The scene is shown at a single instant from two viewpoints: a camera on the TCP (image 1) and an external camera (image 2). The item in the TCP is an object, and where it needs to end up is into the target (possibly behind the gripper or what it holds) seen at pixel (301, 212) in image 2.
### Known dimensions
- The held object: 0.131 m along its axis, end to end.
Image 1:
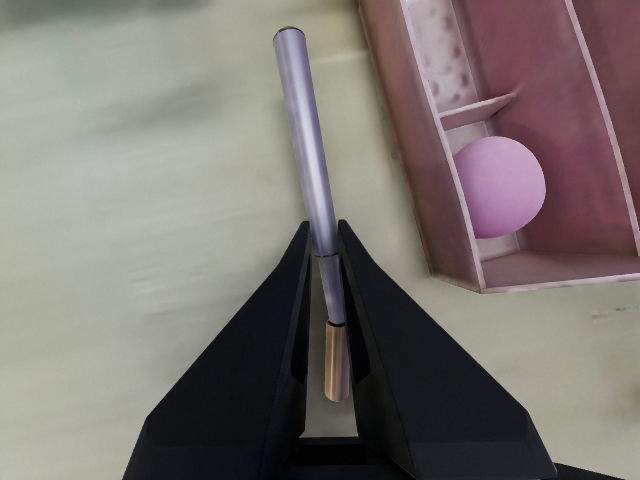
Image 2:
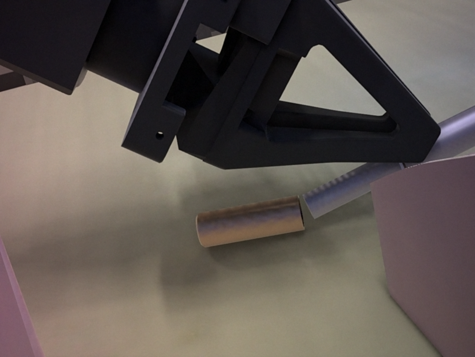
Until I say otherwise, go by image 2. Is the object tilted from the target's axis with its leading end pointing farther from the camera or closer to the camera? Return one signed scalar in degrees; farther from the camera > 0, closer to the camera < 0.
-5
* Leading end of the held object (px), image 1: [338, 318]
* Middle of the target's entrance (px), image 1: [338, 322]
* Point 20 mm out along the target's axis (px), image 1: [339, 286]
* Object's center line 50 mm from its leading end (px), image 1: [322, 228]
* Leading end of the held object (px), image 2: [308, 207]
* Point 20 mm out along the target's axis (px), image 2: [354, 202]
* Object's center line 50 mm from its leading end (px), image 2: [429, 146]
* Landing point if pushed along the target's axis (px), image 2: [300, 208]
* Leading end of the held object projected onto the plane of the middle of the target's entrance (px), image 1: [338, 323]

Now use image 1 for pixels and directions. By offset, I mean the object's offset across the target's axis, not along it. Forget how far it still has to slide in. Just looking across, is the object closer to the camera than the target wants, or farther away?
closer

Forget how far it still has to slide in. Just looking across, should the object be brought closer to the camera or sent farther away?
farther away
